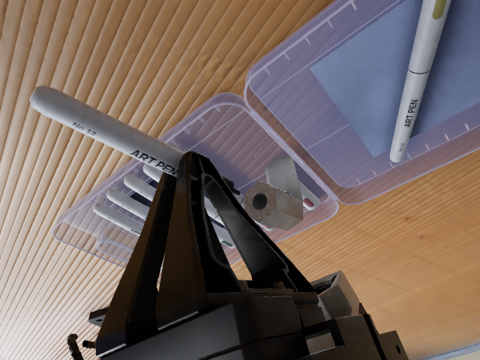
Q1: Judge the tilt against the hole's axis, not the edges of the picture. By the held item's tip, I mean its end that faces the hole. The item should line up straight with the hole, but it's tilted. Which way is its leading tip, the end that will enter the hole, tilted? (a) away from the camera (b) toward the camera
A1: b
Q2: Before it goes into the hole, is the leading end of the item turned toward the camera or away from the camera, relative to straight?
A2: toward
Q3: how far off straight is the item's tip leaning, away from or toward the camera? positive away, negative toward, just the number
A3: -9°
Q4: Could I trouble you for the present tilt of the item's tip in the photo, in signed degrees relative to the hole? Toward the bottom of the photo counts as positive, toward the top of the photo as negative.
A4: +4°
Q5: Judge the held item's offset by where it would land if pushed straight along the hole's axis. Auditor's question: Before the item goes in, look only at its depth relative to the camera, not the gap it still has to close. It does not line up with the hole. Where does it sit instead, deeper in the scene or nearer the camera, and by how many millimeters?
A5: Nearer the camera, 4.2 mm
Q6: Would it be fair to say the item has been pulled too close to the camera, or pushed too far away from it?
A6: pulled
